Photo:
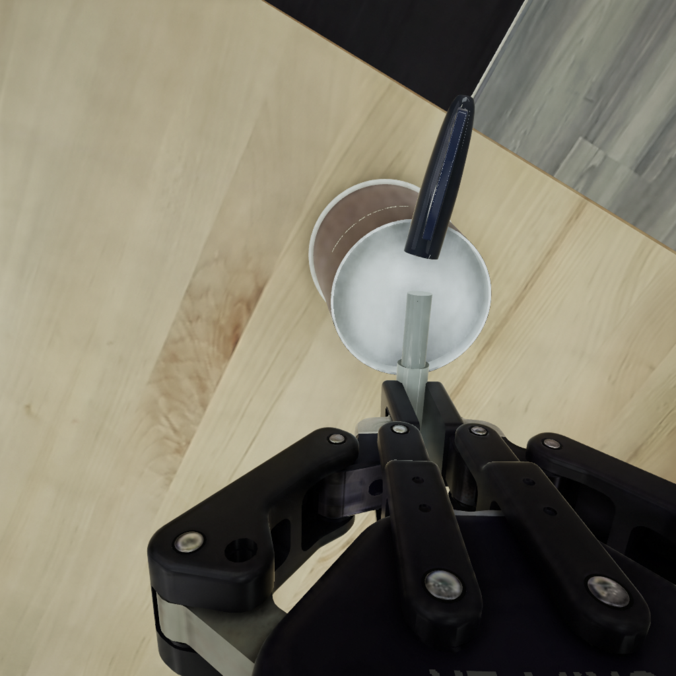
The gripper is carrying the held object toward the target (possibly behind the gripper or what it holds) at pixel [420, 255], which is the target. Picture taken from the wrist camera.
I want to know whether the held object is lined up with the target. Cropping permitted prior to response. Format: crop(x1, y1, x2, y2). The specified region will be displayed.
crop(350, 230, 500, 380)
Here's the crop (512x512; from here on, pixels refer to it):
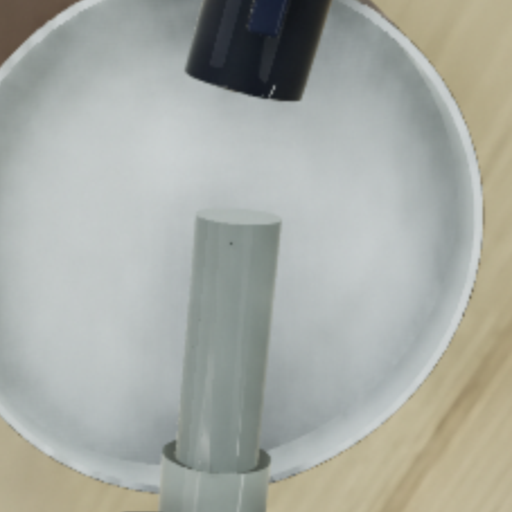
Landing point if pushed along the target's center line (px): (273, 96)
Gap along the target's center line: 0.013 m
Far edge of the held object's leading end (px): (240, 208)
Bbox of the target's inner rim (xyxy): [192, 74, 291, 100]
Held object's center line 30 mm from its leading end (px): (213, 483)
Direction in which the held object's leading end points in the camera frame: [0.04, -0.96, -0.29]

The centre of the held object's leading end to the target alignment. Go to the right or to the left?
Left
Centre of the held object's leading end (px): (238, 216)
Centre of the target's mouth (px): (241, 87)
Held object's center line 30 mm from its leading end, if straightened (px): (163, 473)

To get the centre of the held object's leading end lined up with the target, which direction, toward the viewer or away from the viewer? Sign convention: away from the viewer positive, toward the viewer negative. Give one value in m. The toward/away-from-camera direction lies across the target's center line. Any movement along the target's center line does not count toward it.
0.001
